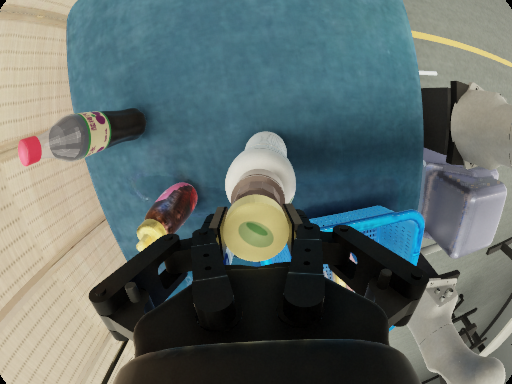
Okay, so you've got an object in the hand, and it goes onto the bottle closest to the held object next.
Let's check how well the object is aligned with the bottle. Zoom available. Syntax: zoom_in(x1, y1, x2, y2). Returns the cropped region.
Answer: zoom_in(230, 170, 330, 270)
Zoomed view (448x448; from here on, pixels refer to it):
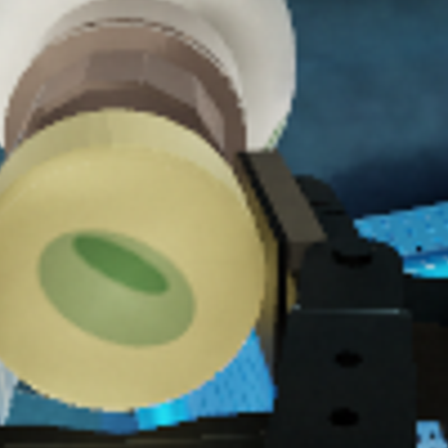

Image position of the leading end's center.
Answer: (114, 235)

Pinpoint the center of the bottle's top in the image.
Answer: (118, 181)

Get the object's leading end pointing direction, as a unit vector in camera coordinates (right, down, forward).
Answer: [-0.02, -0.27, 0.96]

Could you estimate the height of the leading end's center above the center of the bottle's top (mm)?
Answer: 9.7 mm

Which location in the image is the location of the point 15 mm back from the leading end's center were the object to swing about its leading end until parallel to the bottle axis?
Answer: (106, 289)

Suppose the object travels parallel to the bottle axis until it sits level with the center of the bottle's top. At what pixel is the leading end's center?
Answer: (119, 205)

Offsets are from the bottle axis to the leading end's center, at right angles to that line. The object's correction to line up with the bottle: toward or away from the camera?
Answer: Toward

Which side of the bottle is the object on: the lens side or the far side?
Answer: the far side

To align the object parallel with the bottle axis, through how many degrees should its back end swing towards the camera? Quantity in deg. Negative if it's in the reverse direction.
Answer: -7

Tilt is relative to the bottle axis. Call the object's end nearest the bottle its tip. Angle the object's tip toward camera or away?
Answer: toward
